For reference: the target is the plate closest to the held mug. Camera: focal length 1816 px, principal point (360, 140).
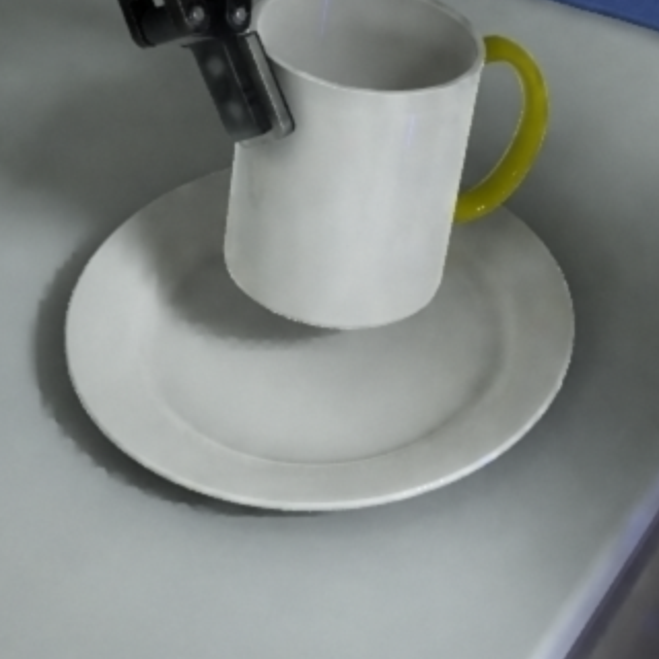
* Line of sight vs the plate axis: 47°
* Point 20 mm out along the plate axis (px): (318, 270)
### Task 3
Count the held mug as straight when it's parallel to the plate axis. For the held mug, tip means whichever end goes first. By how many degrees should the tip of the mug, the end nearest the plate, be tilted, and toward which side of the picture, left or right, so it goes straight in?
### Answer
8° to the right
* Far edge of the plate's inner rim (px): (315, 160)
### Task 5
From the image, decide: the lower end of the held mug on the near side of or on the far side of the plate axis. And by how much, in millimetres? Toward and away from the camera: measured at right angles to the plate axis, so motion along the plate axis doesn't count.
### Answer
8.1 mm to the far side
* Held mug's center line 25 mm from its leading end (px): (340, 209)
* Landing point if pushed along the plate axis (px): (332, 295)
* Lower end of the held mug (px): (332, 265)
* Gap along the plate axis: 14.7 mm
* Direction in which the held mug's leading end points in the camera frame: [-0.13, 0.85, 0.51]
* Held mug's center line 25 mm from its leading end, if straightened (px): (330, 214)
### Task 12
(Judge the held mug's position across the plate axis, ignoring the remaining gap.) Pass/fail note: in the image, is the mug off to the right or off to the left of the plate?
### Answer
Off to the right
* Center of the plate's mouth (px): (319, 310)
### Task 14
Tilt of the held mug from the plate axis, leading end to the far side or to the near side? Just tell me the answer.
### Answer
Near side
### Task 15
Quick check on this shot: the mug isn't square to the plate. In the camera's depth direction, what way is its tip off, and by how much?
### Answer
Toward the camera, 6°
